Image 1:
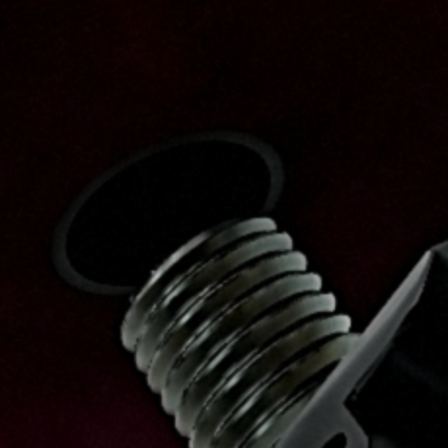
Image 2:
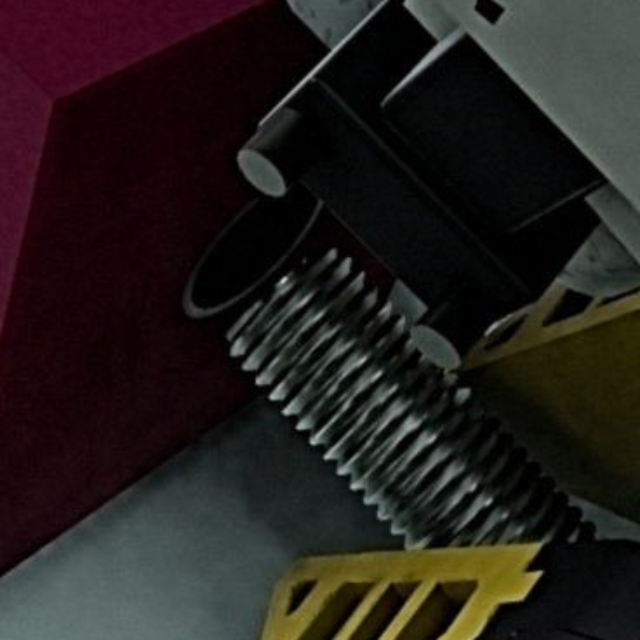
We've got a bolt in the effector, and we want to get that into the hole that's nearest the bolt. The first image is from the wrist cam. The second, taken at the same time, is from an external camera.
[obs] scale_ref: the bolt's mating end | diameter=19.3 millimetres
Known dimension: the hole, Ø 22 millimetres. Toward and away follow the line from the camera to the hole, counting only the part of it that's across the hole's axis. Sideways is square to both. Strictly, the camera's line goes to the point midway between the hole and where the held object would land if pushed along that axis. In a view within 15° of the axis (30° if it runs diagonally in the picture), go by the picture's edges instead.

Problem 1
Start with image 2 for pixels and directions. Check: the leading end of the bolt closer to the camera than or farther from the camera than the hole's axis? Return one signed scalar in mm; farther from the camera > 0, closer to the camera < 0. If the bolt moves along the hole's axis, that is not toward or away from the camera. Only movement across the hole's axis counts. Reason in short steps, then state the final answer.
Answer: Image 2: leading end at (276, 288), hole at (257, 243)
Image 1: leading end at (193, 272), hole at (171, 215)
Let g be the gap along the axis, d the offset away from image 2's camera, and s the offset downward in image 2
s ≈ 2.3 mm
In image 2 it looks 5.6 mm out along the axis: 0.94 g + 0.33 d = 5.6
In image 1 it looks -0.1 mm across the axis (right is positive): 0.86 d - 0.52 s = -0.1
Solving: g = 5.5 mm, d = 1.3 mm
Final answer: 1.3
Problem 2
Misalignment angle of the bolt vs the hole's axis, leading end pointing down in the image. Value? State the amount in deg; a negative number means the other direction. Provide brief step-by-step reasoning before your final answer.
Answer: Leading end at (276, 288)
30 mm back along its center line: (437, 465)
If it were straight, that would be at (446, 453)
The difference has a component of 14.9 px down in the image
At about 8.2 px/mm, that's 14.9 / 8.2 = 1.8 mm
Its rear end leans asin(1.8 / 30) = 3° that way, so its leading end points up in the image
Final answer: -3
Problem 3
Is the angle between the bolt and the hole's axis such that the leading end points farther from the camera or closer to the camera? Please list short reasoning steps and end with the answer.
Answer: If it were straight, the bolt would be seen about 72° from end-on
It's seen about 87° from end-on
Its rear end leans 87 - 72 = 15° farther from the camera, so its leading end points closer to the camera
Final answer: Closer
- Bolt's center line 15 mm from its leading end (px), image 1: (278, 395)
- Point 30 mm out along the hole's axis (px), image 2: (425, 406)
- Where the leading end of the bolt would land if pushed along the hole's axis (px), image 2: (246, 259)
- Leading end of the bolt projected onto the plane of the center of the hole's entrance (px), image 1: (175, 229)
